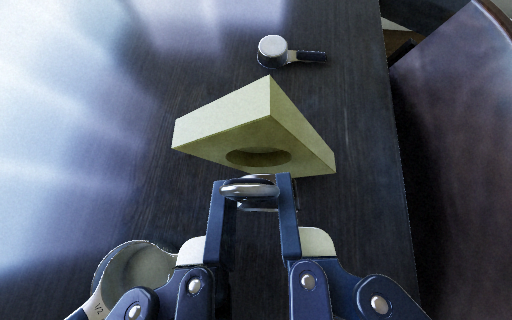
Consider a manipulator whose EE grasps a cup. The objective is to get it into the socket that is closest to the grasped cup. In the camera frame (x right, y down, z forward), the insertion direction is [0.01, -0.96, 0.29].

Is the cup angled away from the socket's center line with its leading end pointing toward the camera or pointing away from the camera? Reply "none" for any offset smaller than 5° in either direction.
none
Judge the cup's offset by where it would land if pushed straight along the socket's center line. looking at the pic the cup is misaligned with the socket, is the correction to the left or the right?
to the left
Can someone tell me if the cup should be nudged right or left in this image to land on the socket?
It should be nudged left.
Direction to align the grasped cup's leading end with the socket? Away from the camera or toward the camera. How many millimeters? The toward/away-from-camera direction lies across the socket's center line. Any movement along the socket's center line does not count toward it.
Unclear from this view: probably between 11.0 mm toward and 3.0 mm away. A closer look or another angle would help.
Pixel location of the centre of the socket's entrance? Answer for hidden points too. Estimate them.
(258,158)
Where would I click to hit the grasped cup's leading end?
(264,180)
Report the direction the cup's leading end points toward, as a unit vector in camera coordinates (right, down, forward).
[0.02, -0.95, 0.31]
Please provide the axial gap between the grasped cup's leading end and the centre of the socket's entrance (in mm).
20.0
